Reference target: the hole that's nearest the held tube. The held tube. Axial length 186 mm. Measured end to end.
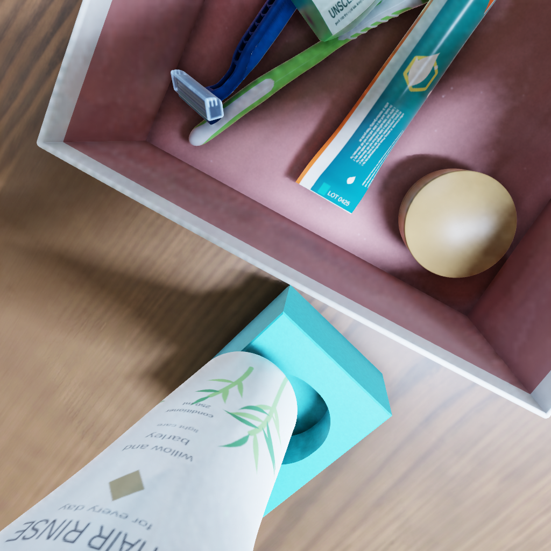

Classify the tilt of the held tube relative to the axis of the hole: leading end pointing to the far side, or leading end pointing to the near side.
Far side
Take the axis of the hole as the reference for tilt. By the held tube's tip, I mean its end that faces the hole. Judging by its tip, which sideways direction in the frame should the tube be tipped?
Left
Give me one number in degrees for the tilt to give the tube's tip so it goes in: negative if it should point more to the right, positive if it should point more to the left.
+10.0°
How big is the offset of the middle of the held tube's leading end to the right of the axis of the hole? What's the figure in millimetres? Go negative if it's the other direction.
-15.0
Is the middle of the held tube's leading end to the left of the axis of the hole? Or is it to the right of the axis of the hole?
Left
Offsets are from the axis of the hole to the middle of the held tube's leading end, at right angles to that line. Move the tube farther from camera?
Yes
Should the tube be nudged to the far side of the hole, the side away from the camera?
Yes
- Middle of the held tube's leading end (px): (244, 402)
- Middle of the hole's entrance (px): (274, 419)
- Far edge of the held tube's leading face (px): (232, 450)
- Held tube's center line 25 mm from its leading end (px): (225, 428)
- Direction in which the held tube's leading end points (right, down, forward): [0.25, -0.15, 0.96]
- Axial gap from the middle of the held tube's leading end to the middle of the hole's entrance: 9.5 mm
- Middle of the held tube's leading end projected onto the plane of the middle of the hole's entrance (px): (248, 392)
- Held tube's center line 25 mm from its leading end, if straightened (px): (234, 435)
